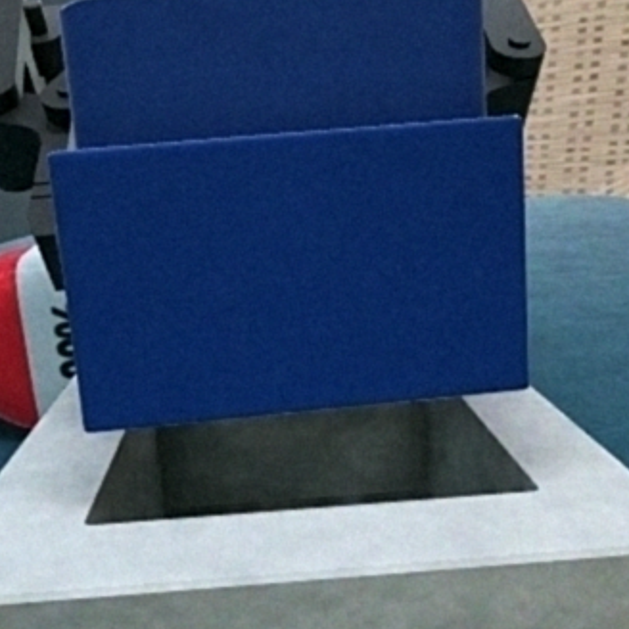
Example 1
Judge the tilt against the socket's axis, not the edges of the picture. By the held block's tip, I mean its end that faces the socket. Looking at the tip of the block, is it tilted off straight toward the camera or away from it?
Toward

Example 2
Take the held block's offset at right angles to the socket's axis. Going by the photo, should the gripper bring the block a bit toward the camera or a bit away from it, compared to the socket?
A bit toward the camera, 2.8 mm.

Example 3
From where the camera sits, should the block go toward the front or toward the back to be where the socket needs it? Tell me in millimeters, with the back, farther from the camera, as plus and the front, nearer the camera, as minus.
-2.8 mm
